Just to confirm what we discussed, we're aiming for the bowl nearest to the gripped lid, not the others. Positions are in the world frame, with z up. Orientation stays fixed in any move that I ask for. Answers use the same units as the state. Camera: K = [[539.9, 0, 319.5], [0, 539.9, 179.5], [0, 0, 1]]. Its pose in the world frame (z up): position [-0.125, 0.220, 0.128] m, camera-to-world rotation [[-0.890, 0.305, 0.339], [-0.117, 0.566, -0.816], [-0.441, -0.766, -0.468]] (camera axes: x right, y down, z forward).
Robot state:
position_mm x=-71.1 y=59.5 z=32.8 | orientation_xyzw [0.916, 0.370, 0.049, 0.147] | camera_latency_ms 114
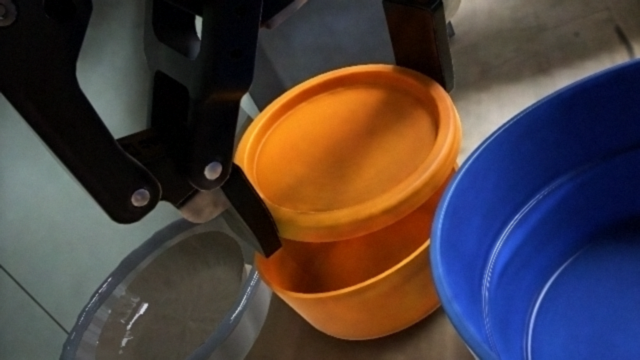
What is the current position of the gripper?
x=-71.1 y=59.5 z=32.8
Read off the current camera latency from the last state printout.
114 ms
